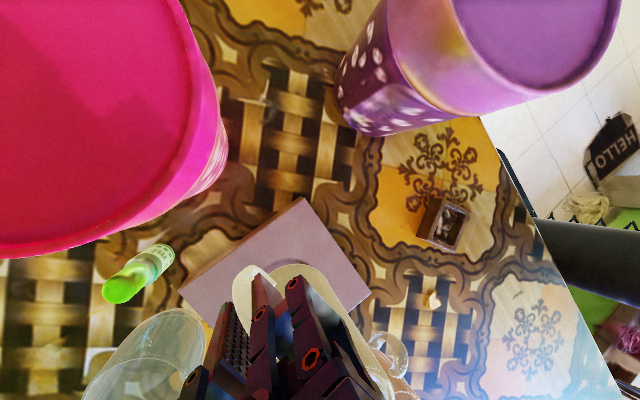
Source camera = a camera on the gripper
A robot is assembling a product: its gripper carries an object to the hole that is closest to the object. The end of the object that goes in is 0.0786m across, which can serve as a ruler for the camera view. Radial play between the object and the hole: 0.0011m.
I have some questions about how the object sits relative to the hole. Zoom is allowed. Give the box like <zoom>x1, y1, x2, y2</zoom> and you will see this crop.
<zoom>220, 210, 390, 380</zoom>
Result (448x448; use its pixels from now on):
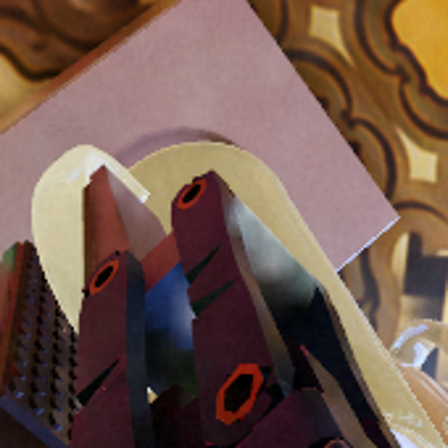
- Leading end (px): [193, 242]
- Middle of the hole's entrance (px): [176, 221]
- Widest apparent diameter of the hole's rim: 199 px
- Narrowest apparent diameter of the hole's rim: 177 px
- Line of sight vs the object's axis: 30°
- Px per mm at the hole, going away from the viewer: 2.2
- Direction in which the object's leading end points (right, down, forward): [-0.27, -0.11, 0.96]
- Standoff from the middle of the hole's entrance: 33.5 mm
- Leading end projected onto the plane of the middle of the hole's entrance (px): [181, 205]
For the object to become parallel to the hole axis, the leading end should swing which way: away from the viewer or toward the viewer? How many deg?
Away, 2°
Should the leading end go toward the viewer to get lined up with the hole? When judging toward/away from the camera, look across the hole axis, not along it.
No
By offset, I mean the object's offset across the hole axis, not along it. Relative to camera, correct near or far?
Far
